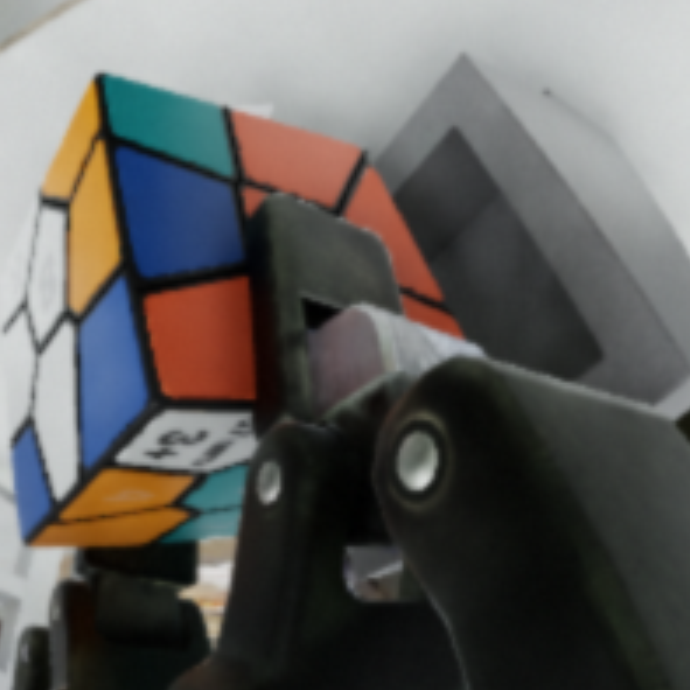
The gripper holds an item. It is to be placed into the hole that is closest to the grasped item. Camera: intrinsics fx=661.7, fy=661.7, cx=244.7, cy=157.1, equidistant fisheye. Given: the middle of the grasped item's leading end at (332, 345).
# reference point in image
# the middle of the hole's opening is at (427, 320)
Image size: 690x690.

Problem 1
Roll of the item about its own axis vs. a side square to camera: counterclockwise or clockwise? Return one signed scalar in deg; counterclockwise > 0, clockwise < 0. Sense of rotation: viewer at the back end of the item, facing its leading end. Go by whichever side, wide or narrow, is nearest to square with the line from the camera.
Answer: 34.4
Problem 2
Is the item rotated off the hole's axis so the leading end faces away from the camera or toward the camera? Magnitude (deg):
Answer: Toward, 0.1 deg
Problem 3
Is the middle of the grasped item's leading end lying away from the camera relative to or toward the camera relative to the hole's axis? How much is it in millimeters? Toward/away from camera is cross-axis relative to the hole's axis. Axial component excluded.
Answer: Away, 3.3 mm
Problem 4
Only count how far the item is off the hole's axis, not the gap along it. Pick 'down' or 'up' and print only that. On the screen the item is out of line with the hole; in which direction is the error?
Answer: down
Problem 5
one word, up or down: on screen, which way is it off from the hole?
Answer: down
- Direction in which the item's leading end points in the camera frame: [0.83, 0.21, 0.52]
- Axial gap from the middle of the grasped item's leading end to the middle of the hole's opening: 24.2 mm
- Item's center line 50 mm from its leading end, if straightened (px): (92, 328)
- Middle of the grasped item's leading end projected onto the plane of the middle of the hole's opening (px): (414, 347)
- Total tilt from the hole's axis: 0.2 deg
